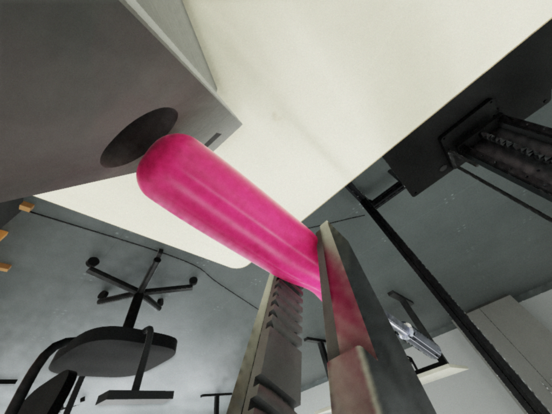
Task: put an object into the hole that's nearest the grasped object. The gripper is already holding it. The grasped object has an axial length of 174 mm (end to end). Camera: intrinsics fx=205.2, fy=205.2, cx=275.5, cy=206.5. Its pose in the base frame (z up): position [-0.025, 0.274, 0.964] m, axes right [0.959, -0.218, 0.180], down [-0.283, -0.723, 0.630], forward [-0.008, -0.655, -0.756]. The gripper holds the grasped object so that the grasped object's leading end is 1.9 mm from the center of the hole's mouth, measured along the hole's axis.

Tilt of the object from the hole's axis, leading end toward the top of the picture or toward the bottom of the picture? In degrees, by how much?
down, 11 degrees

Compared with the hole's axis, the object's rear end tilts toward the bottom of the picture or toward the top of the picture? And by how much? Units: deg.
up, 11 degrees

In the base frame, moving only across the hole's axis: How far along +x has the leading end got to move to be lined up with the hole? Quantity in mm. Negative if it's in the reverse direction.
2.1

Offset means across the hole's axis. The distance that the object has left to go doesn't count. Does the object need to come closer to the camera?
Yes.

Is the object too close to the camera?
No.

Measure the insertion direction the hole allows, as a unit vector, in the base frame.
[-0.41, 0.83, -0.37]

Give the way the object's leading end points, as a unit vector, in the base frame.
[-0.54, 0.82, -0.21]

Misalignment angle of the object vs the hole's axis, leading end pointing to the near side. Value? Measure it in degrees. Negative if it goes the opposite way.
4

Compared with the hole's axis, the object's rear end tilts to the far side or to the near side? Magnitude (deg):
far side, 4 degrees

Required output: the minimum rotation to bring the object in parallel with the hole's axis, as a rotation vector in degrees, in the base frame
[-7, -6, -7]
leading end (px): [148, 150]
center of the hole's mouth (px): [142, 138]
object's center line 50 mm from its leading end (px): [280, 243]
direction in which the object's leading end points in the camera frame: [-0.73, -0.57, -0.37]
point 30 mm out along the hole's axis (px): [225, 220]
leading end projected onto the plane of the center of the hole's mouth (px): [142, 144]
